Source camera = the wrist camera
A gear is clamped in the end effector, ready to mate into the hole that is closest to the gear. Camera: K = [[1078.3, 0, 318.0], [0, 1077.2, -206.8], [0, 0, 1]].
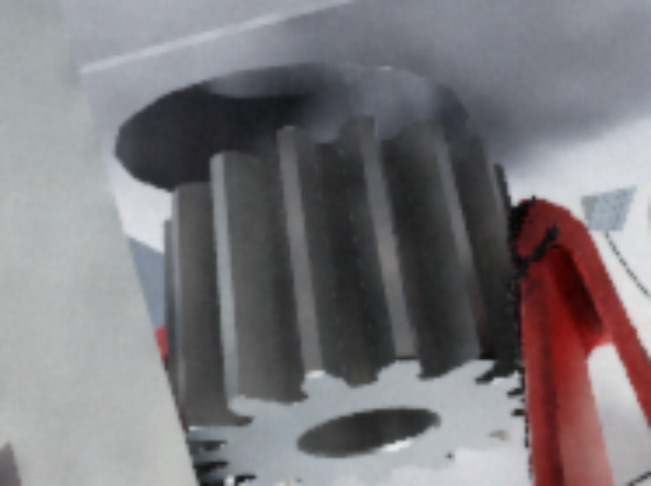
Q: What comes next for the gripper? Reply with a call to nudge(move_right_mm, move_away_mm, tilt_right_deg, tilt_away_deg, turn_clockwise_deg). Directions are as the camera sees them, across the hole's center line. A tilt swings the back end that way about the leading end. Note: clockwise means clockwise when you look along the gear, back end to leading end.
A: nudge(-4.5, -6.3, -3, 7, 0)
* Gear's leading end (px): (335, 203)
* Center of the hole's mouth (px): (292, 141)
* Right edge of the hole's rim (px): (467, 123)
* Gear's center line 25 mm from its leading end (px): (368, 428)
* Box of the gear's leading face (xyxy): [164, 114, 500, 276]
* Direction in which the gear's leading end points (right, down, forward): [-0.13, -0.69, 0.71]
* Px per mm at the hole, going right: 8.2
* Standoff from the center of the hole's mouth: 5.9 mm
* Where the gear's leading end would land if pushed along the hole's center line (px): (330, 156)
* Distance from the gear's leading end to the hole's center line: 7.7 mm
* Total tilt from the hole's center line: 7 degrees
